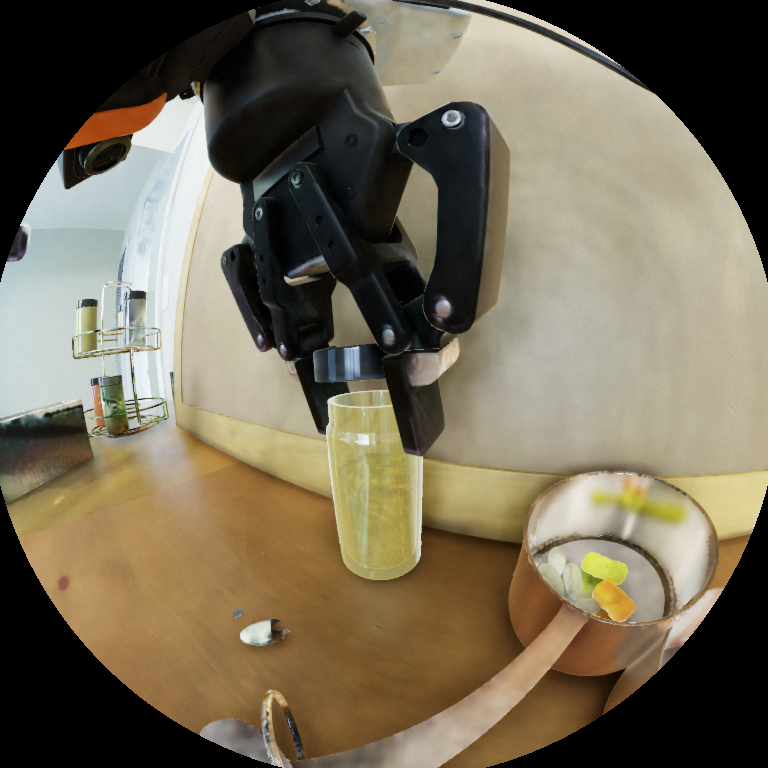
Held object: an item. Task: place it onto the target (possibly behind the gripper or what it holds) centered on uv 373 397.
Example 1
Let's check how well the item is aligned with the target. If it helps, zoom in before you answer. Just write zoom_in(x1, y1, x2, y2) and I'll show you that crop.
zoom_in(250, 250, 460, 460)
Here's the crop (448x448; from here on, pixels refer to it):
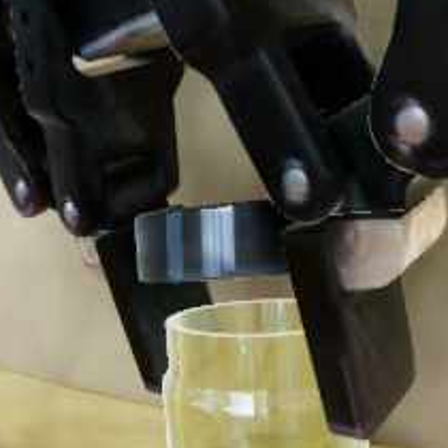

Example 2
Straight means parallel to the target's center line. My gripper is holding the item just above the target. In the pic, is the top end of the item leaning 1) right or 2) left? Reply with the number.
2

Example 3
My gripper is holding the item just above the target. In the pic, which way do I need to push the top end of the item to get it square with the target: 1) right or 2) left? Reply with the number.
1

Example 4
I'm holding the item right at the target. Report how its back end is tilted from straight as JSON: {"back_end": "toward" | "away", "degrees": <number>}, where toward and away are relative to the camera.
{"back_end": "away", "degrees": 3}

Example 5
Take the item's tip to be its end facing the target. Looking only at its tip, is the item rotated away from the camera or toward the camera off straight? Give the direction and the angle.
Toward the camera, 3°

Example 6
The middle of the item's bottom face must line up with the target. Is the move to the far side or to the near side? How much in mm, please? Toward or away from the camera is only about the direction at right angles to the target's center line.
Hard to tell from this view: somewhere between 4 mm to the near side and 6 mm to the far side. I'd look again from closer, or from another side.

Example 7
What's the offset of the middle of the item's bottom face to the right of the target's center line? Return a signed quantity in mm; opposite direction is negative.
-1

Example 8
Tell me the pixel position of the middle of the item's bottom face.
(253, 270)

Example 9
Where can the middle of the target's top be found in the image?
(262, 315)

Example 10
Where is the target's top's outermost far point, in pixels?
(261, 299)

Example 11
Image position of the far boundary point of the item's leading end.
(254, 265)

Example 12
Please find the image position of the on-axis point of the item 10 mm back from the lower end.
(249, 218)

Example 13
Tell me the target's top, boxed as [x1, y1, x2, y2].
[164, 299, 359, 336]

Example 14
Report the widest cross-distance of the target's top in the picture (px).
194 px

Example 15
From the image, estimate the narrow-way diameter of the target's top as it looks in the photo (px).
36 px

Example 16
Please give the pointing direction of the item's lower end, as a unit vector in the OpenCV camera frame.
[0.07, 0.99, 0.08]

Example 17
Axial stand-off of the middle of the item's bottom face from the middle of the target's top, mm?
9 mm

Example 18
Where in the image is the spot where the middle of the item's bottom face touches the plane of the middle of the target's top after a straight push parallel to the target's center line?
(255, 317)

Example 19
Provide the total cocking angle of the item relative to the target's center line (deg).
4 deg
